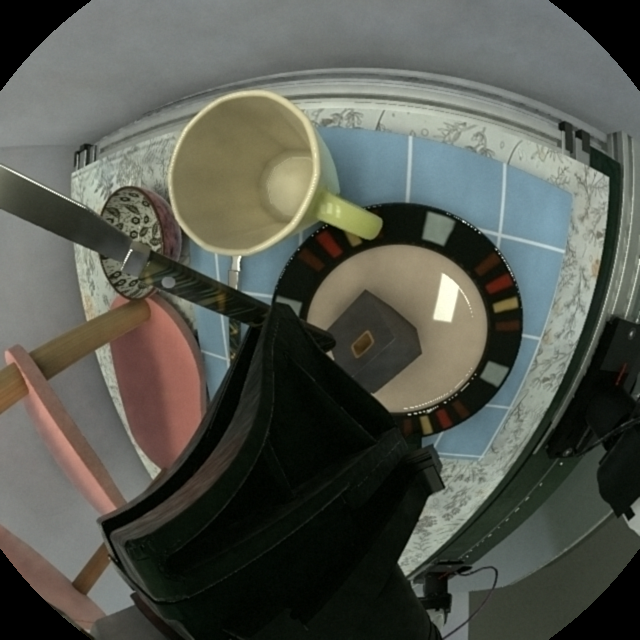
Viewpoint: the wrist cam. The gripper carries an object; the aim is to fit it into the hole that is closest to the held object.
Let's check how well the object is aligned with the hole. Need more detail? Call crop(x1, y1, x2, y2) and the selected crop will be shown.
crop(290, 310, 390, 410)
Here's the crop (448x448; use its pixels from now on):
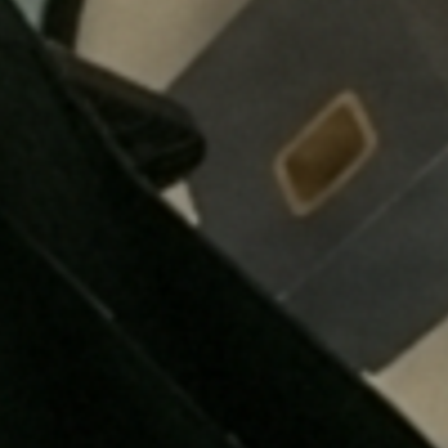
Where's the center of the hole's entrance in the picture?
[324, 154]
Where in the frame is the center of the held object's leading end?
[182, 156]
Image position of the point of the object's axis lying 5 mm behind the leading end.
[161, 147]
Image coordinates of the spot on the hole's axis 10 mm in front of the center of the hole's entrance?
[279, 133]
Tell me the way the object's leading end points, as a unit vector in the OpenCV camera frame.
[0.62, 0.31, 0.72]
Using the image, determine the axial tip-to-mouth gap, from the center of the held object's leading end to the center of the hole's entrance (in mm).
22.3 mm
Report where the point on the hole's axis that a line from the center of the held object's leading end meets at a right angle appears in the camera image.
[218, 105]
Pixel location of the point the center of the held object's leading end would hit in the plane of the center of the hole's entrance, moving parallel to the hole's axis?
[290, 201]
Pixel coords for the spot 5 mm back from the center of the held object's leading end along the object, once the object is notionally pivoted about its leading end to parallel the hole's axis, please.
[156, 145]
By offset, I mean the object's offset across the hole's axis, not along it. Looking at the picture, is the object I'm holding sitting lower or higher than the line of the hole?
lower
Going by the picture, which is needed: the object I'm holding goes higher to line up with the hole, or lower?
higher
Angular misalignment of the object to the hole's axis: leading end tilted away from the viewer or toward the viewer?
away
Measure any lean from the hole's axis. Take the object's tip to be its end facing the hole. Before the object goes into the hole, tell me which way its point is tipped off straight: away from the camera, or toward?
Away
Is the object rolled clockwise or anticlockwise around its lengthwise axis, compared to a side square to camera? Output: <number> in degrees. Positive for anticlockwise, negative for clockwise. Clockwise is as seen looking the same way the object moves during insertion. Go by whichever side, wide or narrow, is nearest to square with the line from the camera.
-34
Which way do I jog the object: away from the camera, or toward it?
toward
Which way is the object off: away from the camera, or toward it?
away
